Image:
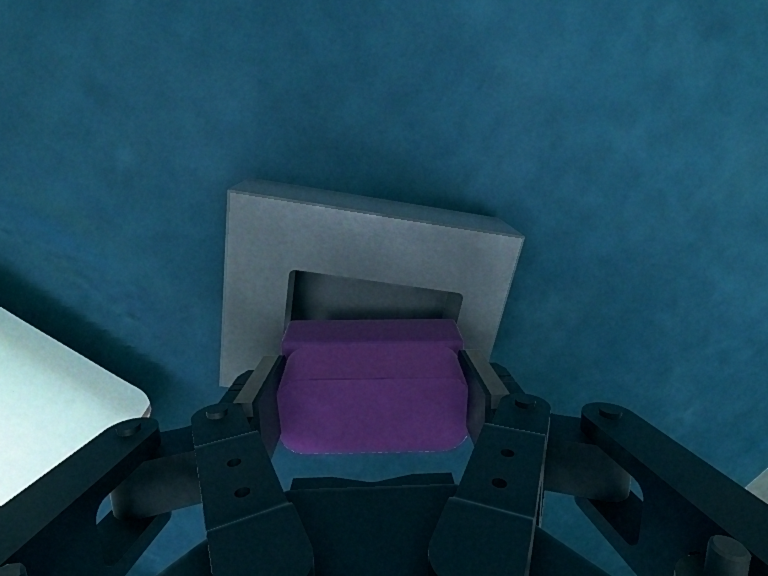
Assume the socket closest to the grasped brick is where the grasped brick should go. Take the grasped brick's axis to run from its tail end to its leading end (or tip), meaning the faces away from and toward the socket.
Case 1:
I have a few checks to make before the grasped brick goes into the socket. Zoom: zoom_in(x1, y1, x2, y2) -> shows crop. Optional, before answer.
zoom_in(200, 226, 550, 576)
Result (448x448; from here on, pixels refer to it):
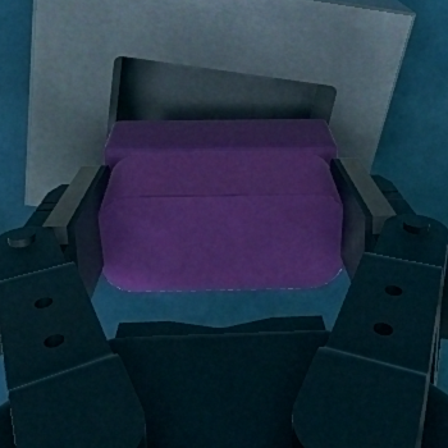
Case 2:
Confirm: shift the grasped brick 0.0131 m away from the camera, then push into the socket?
No. That move goes the wrong way. Twist the grasped brick 9 degrees clockwise, as seen from its tail end. Shift the grasped brick 0.0131 m toward the camera. Then guide it straight in.
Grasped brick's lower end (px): (220, 166)
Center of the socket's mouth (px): (219, 123)
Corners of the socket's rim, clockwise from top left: (114, 55), (338, 86), (313, 184), (104, 159)
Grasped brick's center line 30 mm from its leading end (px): (222, 224)
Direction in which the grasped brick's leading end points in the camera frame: [-0.04, -0.37, 0.93]
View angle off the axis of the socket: 26 degrees
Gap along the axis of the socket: 0.0034 m
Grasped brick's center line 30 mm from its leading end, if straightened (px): (224, 223)
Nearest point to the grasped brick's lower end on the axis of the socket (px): (219, 128)
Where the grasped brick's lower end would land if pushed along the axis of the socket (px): (220, 160)
